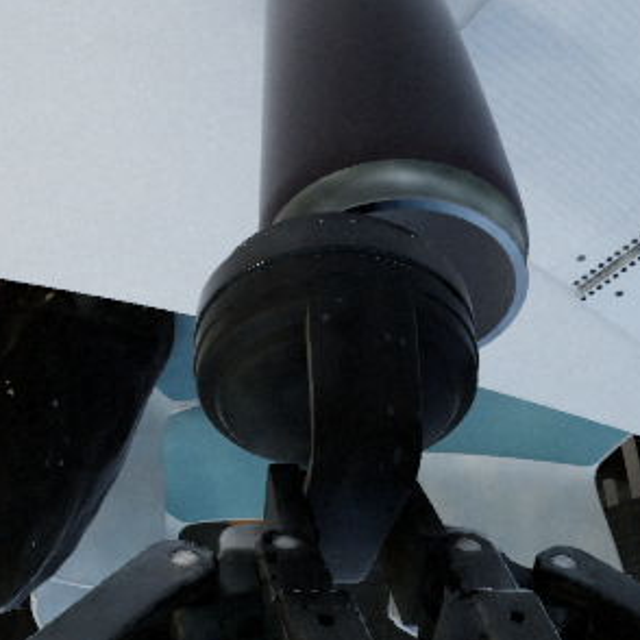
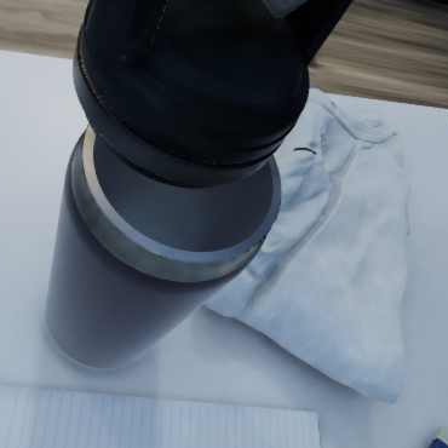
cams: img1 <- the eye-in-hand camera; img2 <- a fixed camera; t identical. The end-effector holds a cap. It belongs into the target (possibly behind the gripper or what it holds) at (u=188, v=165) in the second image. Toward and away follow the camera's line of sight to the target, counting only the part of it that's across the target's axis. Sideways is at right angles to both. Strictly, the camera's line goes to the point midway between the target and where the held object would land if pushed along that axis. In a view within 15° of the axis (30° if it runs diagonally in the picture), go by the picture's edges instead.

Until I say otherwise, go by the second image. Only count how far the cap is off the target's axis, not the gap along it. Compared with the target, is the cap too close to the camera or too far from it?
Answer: Too far
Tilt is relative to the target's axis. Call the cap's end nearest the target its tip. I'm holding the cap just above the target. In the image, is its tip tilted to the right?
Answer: No
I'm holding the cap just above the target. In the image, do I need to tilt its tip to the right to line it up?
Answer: Yes
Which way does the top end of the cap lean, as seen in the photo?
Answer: Right
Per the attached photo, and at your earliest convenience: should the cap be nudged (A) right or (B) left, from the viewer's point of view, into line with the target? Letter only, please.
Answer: A
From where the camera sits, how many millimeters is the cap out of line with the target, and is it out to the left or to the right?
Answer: 14.0 mm, to the left
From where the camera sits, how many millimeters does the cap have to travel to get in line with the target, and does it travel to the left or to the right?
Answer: 14.0 mm, to the right
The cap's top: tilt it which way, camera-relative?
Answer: Toward the camera.
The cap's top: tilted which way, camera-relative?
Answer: Away from the camera.
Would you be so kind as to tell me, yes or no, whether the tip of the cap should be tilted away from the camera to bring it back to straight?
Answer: Yes
